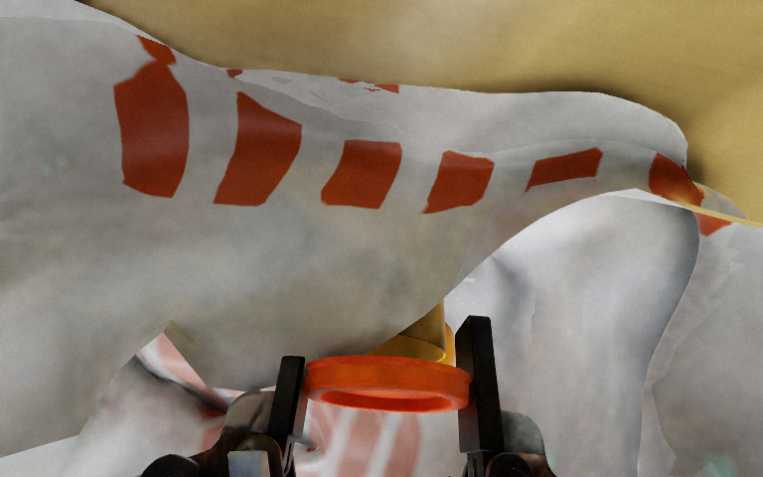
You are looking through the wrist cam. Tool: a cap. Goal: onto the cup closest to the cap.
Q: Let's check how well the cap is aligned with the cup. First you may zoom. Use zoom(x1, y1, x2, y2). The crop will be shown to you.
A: zoom(170, 147, 500, 477)
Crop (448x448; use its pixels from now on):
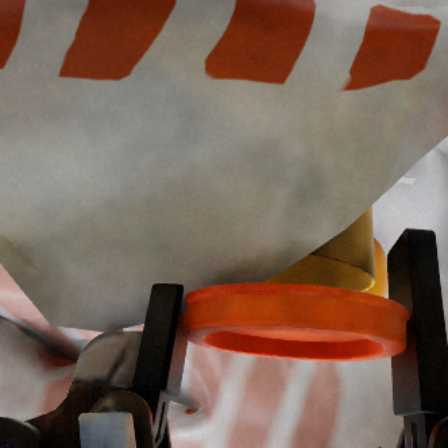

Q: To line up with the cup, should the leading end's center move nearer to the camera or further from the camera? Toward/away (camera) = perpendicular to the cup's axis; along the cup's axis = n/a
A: Further

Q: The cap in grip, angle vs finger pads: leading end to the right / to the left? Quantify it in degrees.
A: Left, 2 degrees

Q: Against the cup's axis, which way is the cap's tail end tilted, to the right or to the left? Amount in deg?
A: Right, 4 degrees
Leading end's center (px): [295, 310]
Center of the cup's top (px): [291, 276]
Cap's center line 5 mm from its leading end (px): [294, 333]
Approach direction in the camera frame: [0.10, -0.84, 0.53]
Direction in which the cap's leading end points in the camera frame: [0.04, -0.85, 0.53]
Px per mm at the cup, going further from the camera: 1.0
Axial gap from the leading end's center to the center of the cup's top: 12 mm
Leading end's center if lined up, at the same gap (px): [287, 323]
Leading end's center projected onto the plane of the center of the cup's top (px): [299, 258]
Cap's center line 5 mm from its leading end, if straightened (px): [293, 332]
